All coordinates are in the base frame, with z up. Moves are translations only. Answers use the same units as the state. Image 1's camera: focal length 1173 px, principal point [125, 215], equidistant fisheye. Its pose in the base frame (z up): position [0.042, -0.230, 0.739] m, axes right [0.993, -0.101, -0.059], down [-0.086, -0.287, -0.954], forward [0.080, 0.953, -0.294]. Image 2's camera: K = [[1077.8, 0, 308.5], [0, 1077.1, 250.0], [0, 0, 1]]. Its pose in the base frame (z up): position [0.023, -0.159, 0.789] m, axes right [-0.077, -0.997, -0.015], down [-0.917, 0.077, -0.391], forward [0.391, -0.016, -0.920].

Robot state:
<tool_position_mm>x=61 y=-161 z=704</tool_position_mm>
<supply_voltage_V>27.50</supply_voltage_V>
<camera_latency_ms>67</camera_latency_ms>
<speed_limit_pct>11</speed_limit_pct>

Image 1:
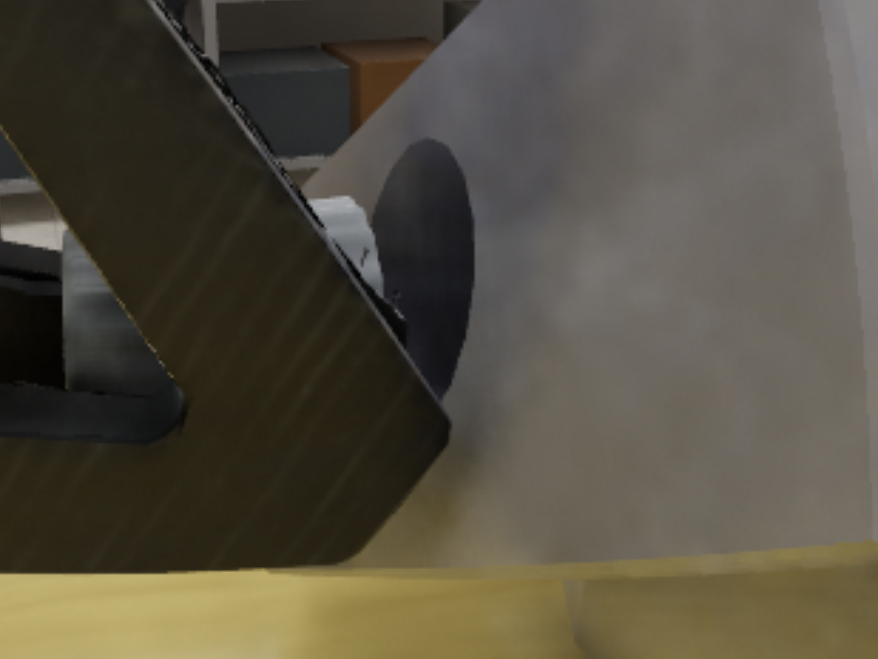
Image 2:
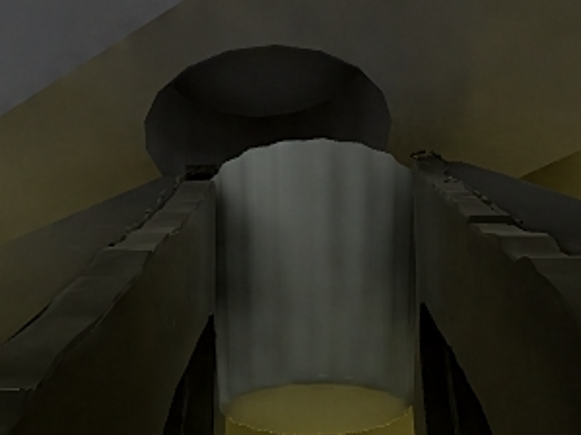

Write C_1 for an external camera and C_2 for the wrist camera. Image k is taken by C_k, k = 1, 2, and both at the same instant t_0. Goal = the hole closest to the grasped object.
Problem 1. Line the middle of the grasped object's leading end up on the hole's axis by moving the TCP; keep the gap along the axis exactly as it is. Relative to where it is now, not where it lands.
x=0 y=3 z=2
